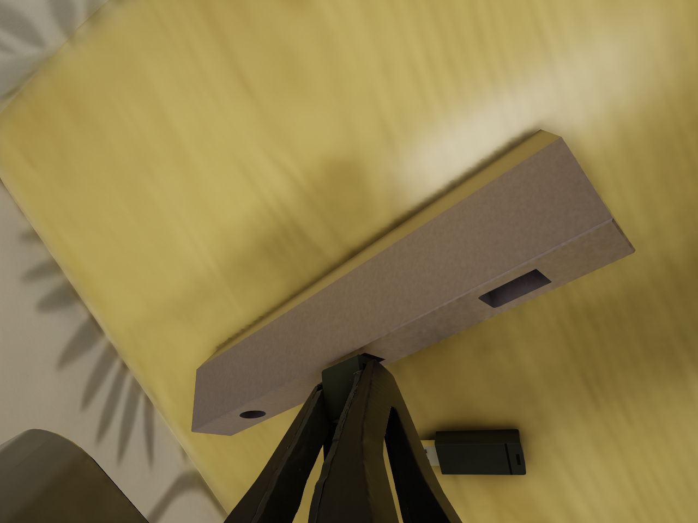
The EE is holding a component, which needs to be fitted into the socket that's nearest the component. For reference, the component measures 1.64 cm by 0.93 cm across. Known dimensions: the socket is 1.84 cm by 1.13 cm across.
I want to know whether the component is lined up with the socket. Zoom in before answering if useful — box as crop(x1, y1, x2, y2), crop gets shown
crop(270, 280, 420, 430)
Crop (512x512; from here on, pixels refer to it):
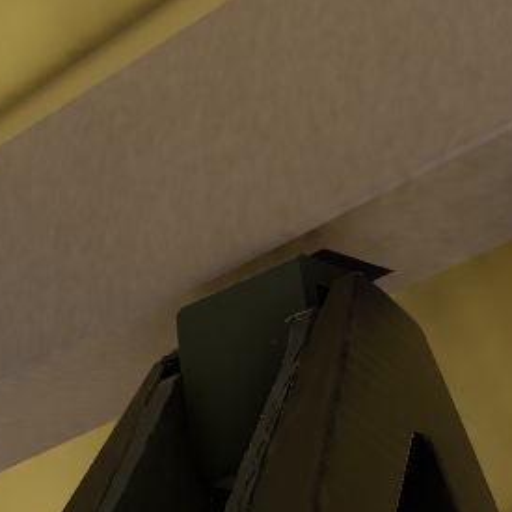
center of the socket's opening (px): (295, 290)
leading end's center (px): (261, 290)
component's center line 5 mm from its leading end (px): (268, 338)
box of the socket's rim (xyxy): [197, 248, 394, 329]
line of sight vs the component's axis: 69 degrees
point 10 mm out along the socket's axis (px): (308, 383)
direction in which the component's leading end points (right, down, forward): [-0.15, -0.81, 0.56]
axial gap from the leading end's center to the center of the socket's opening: 3.3 mm
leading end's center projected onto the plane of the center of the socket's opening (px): (257, 259)
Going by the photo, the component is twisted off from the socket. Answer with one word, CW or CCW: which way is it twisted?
CW
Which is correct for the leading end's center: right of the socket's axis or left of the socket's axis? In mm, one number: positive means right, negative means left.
-3.5
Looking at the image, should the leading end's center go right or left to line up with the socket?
right
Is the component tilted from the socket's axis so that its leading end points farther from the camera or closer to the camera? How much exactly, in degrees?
1 degree closer
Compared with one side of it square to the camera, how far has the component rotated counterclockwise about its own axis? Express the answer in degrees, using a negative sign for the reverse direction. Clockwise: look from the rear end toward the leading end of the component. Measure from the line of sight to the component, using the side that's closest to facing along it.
35
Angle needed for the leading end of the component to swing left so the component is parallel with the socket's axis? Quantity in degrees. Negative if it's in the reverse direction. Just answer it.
-1
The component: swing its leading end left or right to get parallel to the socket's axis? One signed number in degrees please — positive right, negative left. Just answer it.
1
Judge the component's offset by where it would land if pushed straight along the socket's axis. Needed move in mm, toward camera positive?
-9.8 mm
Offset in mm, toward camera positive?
9.8 mm
